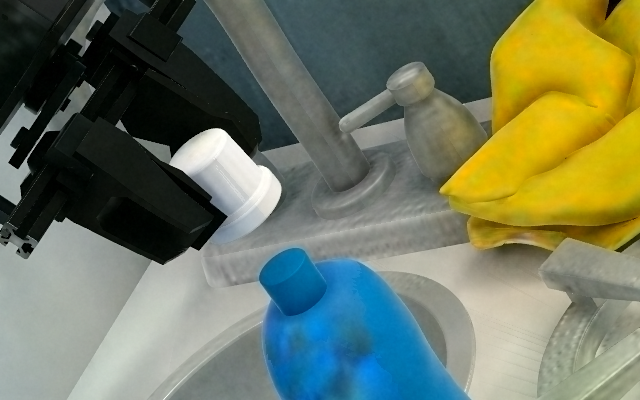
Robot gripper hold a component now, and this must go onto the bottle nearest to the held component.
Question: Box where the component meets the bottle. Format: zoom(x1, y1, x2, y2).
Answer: zoom(110, 80, 370, 340)
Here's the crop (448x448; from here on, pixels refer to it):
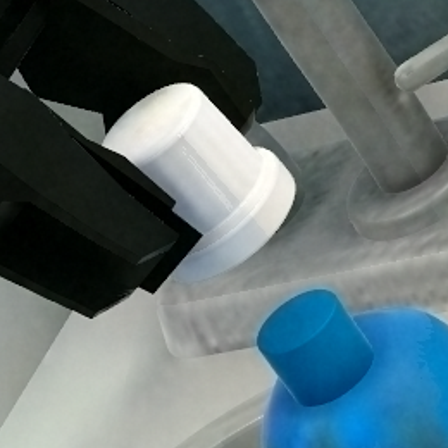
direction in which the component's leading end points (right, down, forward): [0.56, 0.69, 0.46]
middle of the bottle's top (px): x=295, y=320
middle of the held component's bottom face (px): x=232, y=227
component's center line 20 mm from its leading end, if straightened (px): x=166, y=134
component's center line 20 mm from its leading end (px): x=159, y=140
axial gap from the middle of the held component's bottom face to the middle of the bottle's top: 20 mm
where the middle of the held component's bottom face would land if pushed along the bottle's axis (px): x=296, y=317
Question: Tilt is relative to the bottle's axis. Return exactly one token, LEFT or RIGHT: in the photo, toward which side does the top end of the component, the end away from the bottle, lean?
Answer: LEFT
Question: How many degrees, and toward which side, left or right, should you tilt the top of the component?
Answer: 4 degrees, right
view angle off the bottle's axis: 62°
